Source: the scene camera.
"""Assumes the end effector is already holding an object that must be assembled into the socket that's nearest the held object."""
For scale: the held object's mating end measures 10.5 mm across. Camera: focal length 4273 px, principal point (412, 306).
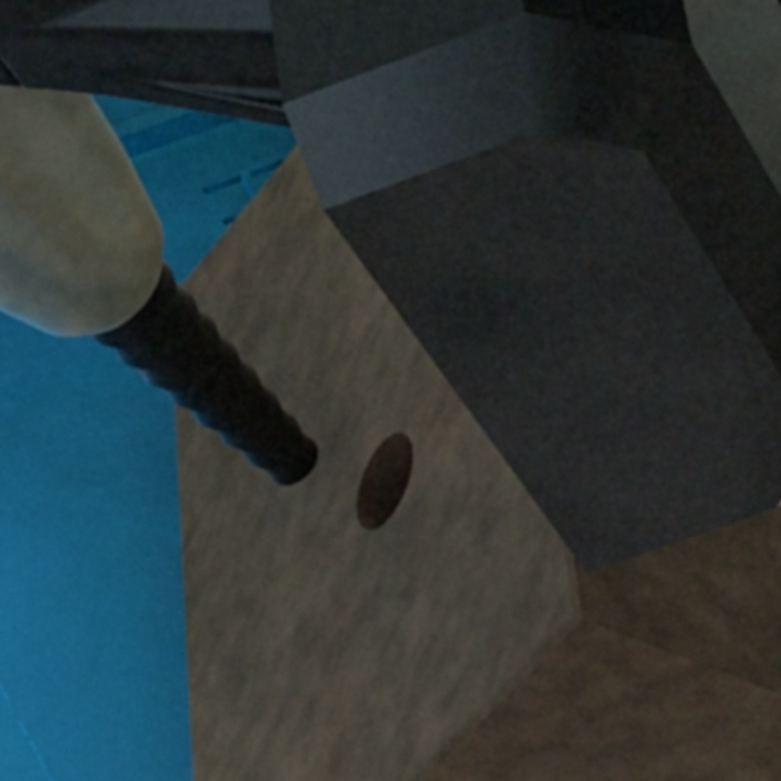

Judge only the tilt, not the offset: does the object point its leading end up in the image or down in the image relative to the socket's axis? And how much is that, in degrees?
16 degrees down
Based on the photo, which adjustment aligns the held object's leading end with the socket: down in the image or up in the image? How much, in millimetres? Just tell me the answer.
1.5 mm up
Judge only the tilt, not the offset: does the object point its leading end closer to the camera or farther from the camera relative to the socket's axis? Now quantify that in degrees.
22 degrees farther
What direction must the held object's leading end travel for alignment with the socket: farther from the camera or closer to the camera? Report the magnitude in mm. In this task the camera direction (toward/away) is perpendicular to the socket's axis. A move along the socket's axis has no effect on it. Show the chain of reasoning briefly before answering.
Leading end at (294, 460), socket at (384, 481)
Gap along the axis ≈ 7.1 mm
Pushed straight in, it lands at (348, 481)
Its miss has a component of 33.9 px farther from the camera
Scale that way ≈ 3.95 px/mm
Offset = 33.9 / 3.95 = 8.6 mm
=> 8.6 mm closer
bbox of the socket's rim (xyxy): [356, 432, 413, 530]
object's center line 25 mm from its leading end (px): (174, 344)
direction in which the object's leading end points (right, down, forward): [0.49, 0.52, 0.70]
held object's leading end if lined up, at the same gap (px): (329, 460)
